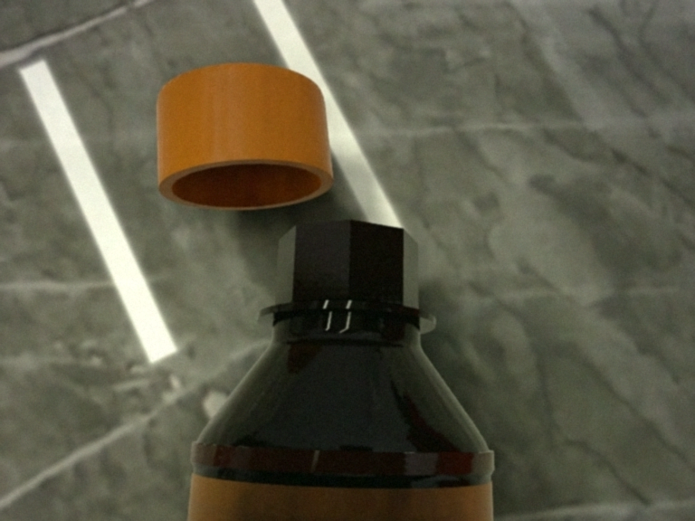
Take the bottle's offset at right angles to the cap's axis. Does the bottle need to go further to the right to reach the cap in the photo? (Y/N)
N
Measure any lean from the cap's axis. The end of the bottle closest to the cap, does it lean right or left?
It leans right.
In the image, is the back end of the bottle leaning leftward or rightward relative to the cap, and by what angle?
Leftward, 7°
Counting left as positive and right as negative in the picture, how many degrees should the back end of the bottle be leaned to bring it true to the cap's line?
-7°
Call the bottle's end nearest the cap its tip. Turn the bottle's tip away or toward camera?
toward
